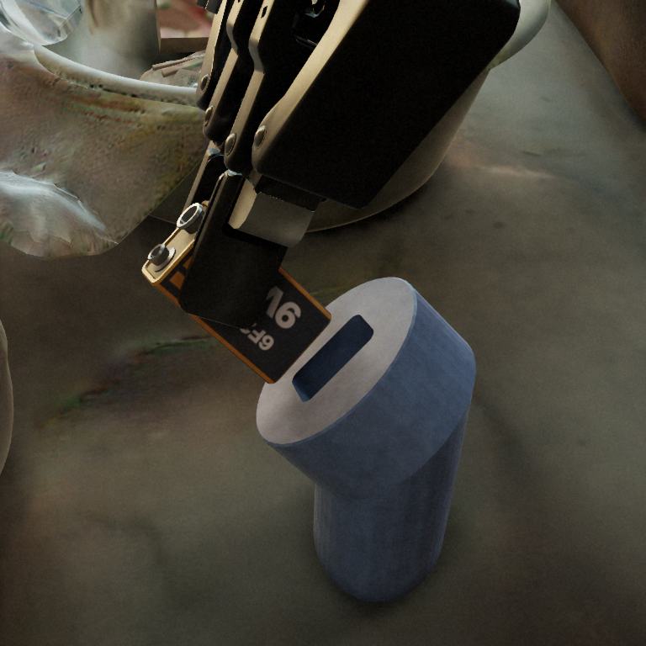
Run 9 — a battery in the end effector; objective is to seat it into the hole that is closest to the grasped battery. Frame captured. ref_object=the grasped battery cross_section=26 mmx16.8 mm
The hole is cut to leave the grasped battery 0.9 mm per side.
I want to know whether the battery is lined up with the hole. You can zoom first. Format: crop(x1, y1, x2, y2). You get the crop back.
crop(100, 180, 420, 500)
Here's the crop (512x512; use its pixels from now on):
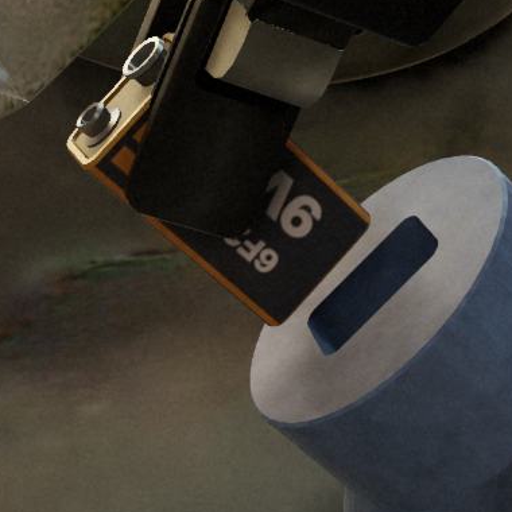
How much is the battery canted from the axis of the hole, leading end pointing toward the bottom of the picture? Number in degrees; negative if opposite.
0
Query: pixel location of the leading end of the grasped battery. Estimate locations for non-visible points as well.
[309, 261]
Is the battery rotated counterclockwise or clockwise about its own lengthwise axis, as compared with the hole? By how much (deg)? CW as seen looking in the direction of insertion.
Counterclockwise, 7°
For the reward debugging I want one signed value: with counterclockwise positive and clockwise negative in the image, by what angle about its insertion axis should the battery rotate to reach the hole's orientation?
-7°
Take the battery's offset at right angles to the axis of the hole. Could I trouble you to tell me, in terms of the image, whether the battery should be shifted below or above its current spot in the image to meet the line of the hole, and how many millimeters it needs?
Above, 4 mm
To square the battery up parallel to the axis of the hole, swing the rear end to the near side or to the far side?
Far side
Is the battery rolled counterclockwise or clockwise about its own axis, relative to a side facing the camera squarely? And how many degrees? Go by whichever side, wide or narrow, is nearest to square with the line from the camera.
0°
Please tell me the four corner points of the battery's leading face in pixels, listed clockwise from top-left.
[340, 192], [378, 220], [276, 334], [244, 299]
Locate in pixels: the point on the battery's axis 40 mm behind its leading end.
[149, 116]
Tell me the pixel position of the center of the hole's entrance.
[370, 283]
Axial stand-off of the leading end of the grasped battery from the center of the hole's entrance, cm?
0.9 cm
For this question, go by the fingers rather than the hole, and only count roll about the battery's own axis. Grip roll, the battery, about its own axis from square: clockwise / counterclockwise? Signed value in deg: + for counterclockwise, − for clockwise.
8
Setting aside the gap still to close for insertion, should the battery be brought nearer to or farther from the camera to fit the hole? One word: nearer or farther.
nearer
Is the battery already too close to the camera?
No
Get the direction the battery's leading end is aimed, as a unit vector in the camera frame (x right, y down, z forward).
[0.63, 0.60, 0.50]
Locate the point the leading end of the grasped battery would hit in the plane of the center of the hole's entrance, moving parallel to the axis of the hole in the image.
[345, 293]
